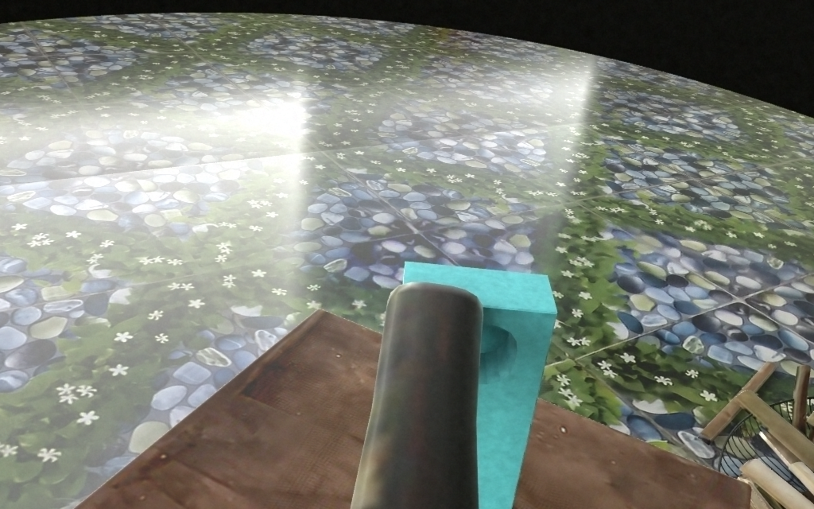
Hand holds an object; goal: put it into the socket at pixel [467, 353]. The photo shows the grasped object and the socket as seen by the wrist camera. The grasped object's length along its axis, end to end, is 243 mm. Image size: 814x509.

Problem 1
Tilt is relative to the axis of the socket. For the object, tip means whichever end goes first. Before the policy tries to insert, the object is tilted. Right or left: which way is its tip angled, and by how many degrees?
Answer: Right, 2.7 degrees
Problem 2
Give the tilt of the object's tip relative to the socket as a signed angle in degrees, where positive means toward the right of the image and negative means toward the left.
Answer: +2.7°
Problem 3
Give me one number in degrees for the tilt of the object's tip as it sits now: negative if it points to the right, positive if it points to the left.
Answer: -2.7°
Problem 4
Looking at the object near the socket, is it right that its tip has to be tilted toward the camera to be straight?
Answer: Yes
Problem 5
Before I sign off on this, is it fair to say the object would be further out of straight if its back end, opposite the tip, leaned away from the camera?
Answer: No
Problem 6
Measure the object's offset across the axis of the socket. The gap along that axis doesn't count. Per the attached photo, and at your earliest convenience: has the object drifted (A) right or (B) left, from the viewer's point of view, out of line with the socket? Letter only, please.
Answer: B
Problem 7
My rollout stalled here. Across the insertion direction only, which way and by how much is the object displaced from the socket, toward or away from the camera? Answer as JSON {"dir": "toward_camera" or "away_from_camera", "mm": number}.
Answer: {"dir": "toward_camera", "mm": 17.5}
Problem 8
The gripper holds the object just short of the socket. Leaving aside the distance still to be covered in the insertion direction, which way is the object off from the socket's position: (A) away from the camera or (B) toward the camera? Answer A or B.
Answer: B
